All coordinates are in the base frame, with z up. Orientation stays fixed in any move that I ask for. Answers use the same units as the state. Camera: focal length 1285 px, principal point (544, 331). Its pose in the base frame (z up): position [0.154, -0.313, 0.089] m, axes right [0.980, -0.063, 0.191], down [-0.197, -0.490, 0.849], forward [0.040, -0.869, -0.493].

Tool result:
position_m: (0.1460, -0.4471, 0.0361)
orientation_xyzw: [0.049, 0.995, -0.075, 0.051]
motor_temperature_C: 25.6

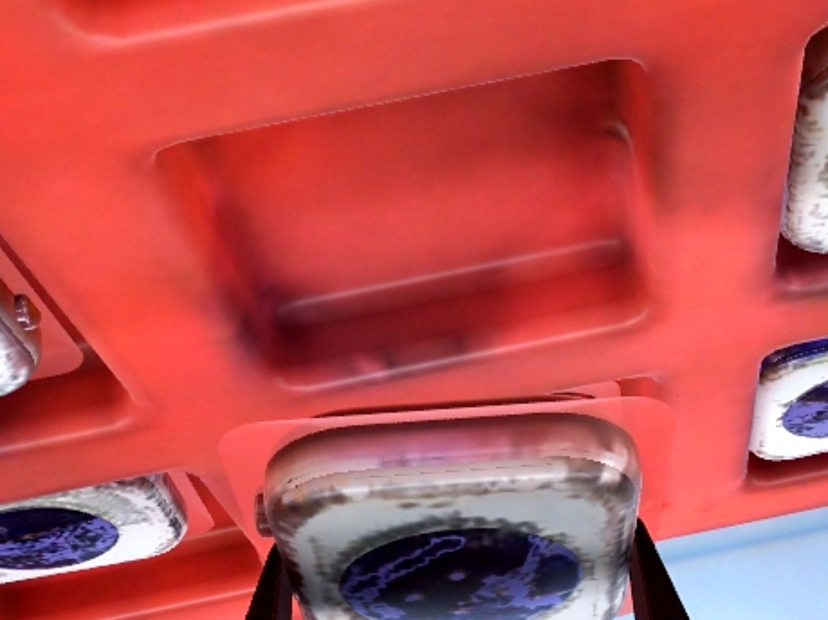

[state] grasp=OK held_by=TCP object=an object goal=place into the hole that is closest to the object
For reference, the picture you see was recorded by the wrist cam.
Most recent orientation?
[0.049, 0.995, -0.075, 0.051]
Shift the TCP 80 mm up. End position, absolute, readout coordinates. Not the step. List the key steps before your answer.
Now at (0.1460, -0.4471, 0.0361)
Move by (0.0000, 0.0000, 0.0800)
x: 0.1460 + 0.0000 = 0.1460
y: -0.4471 + 0.0000 = -0.4471
z: 0.0361 + 0.0800 = 0.1161
Final answer: (0.1460, -0.4471, 0.1161)
